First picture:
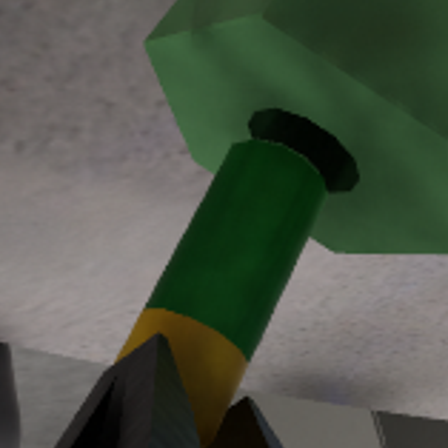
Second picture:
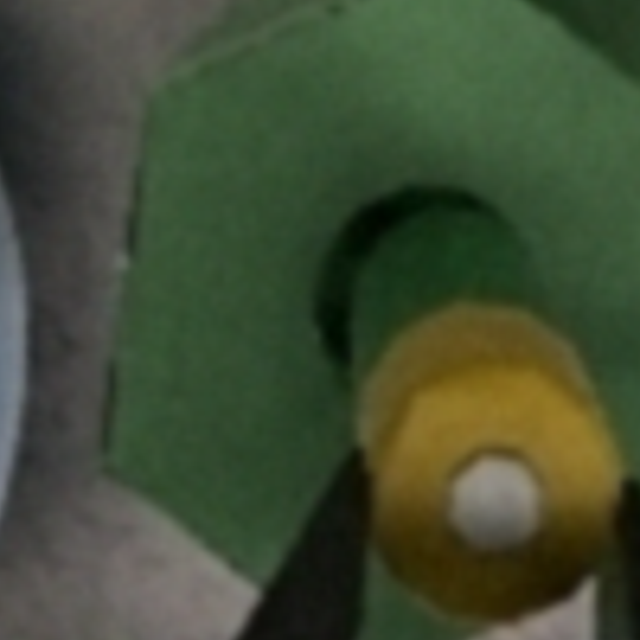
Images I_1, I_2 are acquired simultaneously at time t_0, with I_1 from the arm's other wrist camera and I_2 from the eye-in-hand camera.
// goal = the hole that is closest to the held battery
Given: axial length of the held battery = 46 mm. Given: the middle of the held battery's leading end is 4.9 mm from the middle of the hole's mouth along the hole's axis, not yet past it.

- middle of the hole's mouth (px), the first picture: [303, 152]
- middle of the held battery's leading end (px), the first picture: [279, 170]
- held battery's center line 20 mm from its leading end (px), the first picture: [225, 277]
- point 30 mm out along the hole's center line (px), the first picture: [202, 308]
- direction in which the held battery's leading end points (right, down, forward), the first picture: [0.36, -0.73, 0.58]
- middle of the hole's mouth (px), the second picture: [426, 304]
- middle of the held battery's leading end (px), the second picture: [449, 306]
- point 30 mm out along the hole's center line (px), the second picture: [471, 371]
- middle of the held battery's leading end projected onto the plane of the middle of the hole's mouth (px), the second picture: [443, 297]
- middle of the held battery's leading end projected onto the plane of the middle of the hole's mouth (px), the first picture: [295, 146]

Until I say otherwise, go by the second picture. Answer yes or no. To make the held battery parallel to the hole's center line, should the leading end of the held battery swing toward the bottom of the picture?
yes

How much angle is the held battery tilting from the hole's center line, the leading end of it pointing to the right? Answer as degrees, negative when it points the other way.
3

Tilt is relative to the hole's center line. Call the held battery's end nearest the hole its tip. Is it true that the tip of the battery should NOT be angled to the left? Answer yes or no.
no

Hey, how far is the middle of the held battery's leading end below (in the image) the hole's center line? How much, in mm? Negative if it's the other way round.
-0.5

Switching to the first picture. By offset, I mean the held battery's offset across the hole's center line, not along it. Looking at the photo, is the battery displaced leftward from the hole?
Yes

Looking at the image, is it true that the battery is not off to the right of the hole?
Yes

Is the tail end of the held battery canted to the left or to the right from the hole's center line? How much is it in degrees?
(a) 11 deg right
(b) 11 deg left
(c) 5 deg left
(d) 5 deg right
d

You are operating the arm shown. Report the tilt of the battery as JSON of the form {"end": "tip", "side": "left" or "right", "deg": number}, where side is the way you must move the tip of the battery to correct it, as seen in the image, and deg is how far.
{"end": "tip", "side": "right", "deg": 5}
